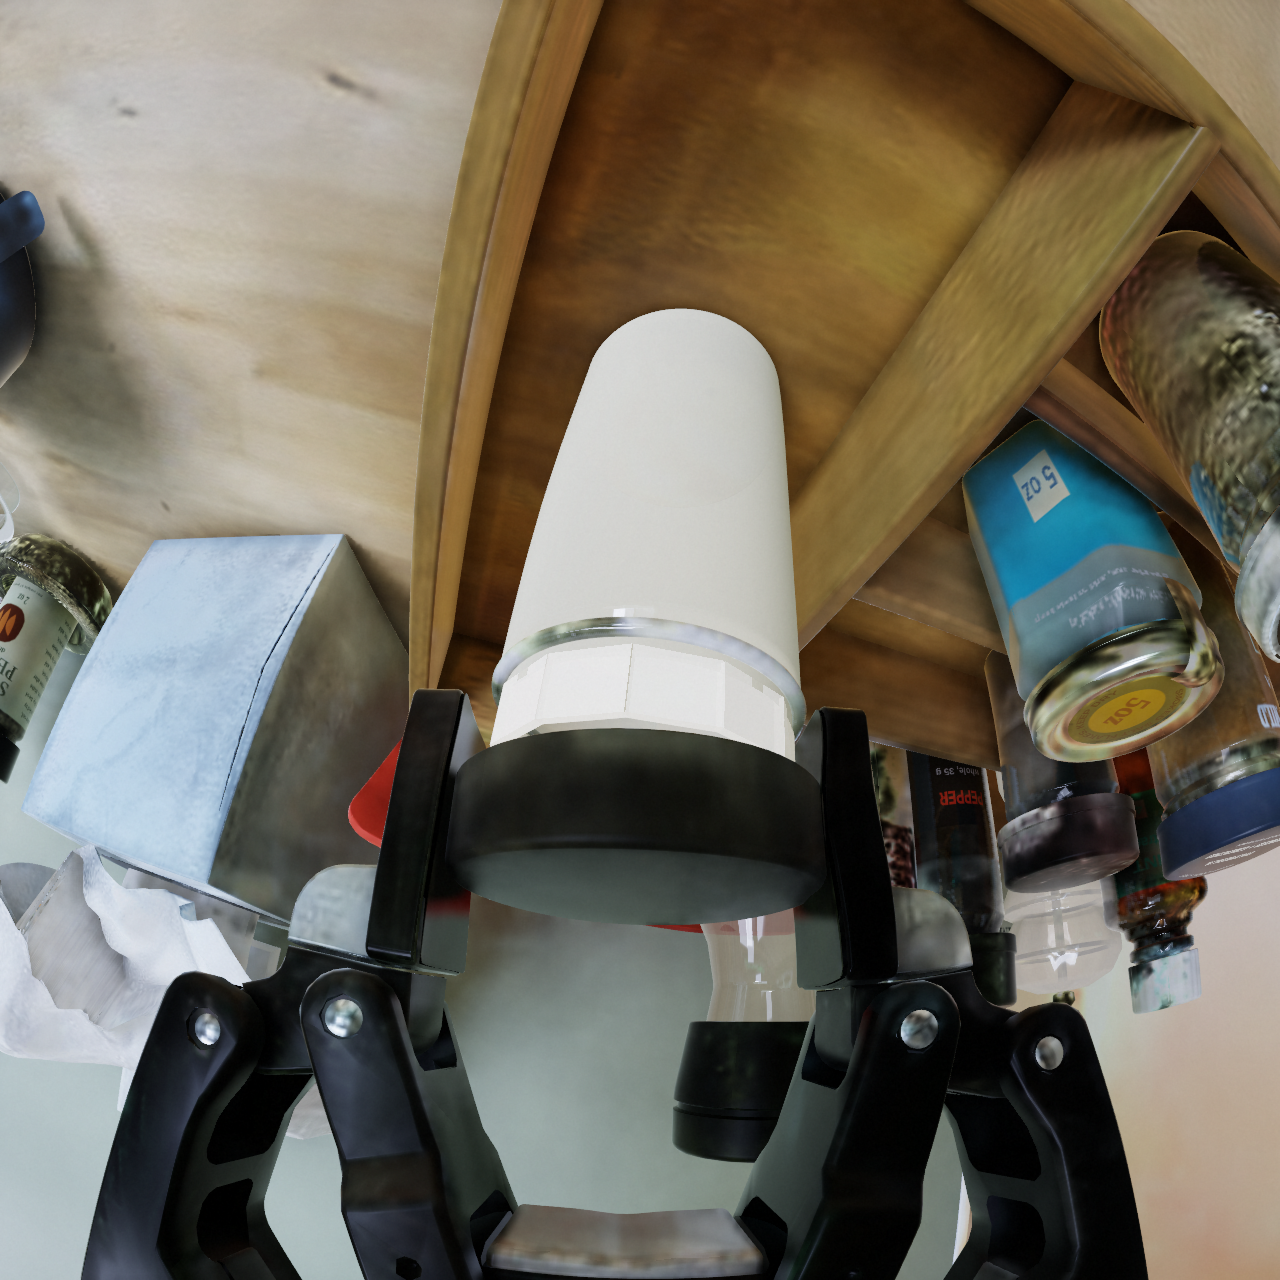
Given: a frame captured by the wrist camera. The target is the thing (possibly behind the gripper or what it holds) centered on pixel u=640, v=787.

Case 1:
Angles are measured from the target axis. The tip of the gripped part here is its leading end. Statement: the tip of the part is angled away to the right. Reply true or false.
false

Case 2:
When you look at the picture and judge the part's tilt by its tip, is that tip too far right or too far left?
The tip is too far left.

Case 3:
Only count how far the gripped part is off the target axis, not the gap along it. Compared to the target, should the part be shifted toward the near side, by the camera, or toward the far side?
Toward the far side, 1.8 mm.
